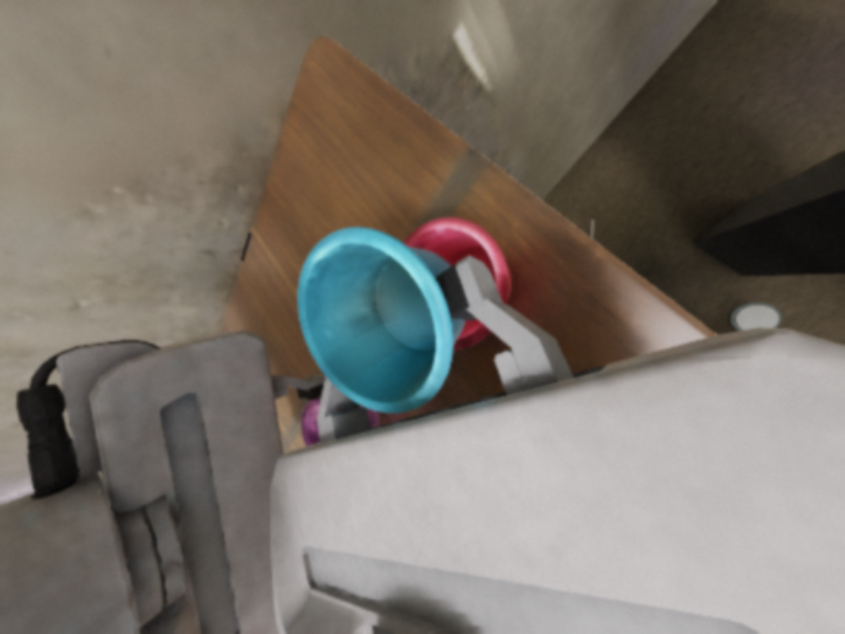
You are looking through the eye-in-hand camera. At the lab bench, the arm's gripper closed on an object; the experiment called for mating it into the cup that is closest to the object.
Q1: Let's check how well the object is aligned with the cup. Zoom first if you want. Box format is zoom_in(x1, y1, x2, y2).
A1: zoom_in(320, 180, 540, 400)
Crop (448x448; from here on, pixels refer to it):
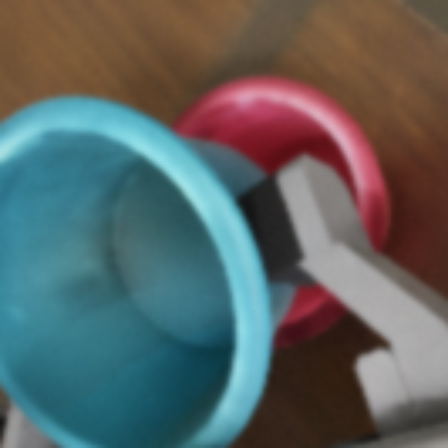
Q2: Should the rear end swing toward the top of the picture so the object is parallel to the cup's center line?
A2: yes
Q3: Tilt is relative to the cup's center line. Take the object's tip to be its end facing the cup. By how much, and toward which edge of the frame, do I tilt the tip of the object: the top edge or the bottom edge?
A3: 9° toward the bottom edge
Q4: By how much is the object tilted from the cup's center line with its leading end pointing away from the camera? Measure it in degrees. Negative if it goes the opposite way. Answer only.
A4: 3
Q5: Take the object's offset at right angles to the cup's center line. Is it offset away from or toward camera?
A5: Away
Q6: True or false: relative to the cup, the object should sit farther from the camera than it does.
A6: False
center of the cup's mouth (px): (244, 217)
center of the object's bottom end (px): (199, 250)
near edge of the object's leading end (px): (301, 242)
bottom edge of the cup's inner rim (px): (253, 330)
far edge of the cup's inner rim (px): (154, 226)
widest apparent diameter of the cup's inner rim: 232 px
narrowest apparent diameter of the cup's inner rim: 202 px
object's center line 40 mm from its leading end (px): (102, 295)
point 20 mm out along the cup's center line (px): (202, 218)
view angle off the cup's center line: 29°
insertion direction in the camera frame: [0.54, -0.12, 0.83]
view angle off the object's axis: 32°
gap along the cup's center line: 6 mm
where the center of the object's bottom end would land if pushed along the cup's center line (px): (212, 248)
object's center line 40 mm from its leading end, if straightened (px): (88, 264)
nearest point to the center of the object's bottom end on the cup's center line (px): (232, 217)
